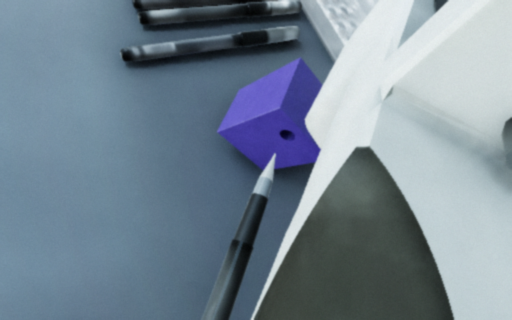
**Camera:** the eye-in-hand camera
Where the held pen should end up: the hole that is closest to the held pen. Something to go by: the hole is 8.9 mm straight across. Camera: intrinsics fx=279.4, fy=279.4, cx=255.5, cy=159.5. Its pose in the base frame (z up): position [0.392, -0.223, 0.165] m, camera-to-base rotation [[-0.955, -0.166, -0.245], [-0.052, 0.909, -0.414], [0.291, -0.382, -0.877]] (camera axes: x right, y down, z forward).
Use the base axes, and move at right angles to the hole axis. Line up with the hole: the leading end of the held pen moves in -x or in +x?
-x

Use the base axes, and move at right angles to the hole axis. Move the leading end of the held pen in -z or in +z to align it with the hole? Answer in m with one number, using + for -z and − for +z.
0.006

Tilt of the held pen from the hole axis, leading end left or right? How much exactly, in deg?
1° left

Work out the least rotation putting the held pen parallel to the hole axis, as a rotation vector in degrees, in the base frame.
[1, 0, -1]

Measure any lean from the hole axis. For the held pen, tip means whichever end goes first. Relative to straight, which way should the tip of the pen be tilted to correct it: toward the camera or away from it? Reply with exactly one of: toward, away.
away

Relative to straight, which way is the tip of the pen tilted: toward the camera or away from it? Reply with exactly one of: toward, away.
toward

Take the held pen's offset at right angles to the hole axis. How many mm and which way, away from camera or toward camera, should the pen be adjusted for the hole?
6 mm away from the camera.

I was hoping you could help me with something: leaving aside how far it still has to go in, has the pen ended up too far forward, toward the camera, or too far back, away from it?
forward

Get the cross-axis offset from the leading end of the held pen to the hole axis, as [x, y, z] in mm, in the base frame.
[-3.5, 1.1, -5.6]

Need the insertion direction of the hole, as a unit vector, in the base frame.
[-0.31, -0.95, 0.00]

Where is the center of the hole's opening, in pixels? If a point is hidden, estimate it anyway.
(287, 135)

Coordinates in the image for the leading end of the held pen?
(275, 153)

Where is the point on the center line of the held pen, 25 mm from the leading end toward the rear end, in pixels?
(258, 199)

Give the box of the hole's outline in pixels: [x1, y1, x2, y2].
[279, 130, 295, 140]

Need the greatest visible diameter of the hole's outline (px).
17

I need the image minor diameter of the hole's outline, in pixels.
9

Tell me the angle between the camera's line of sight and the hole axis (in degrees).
55

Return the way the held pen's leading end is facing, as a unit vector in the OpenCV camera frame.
[0.33, -0.83, 0.44]

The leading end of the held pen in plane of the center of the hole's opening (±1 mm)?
No

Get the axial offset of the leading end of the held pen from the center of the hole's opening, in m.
0.017

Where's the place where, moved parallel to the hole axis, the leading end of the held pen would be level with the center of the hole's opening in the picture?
(285, 127)

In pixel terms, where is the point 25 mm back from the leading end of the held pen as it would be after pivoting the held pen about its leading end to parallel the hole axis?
(258, 198)
